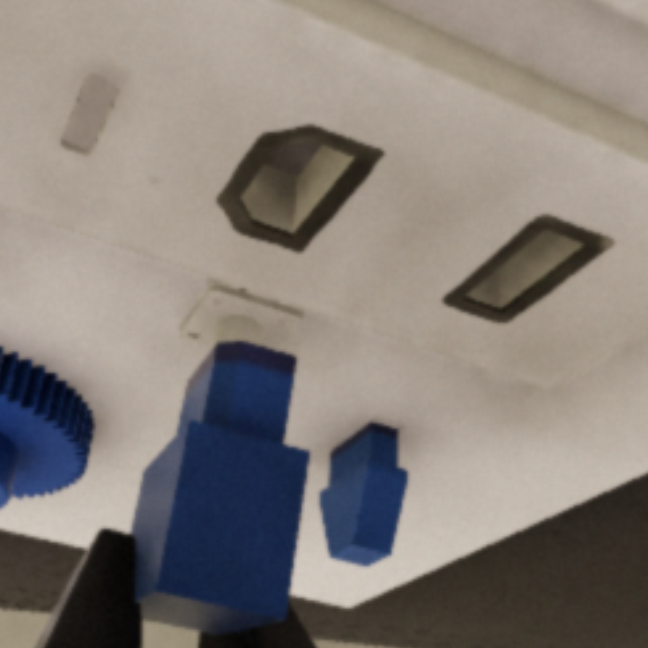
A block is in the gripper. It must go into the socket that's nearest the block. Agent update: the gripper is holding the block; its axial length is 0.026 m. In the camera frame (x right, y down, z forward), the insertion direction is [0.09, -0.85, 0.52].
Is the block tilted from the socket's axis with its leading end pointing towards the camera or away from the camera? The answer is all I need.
towards
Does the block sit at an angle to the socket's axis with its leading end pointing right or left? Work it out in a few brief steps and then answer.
Leading end at [236, 372]
20 mm back along its center line: [202, 555]
If it were straight, that would be at [216, 550]
The difference has a component of 14.2 px left
At about 10.19 px/mm, that's 14.2 / 10.19 = 1.4 mm
Its back end leans asin(1.4 / 20) = 4° that way, so its leading end points right
Answer: right
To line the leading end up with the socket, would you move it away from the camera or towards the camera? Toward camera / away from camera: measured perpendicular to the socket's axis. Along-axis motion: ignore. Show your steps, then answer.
Leading end at [236, 372], socket at [290, 188]
Gap along the axis ≈ 32.1 mm
Pushed straight in, it lands at [261, 152]
Its miss has a component of 33.6 px towards the camera
Scale that way ≈ 5.33 px/mm
Offset = 33.6 / 5.33 = 6.3 mm
Answer: away
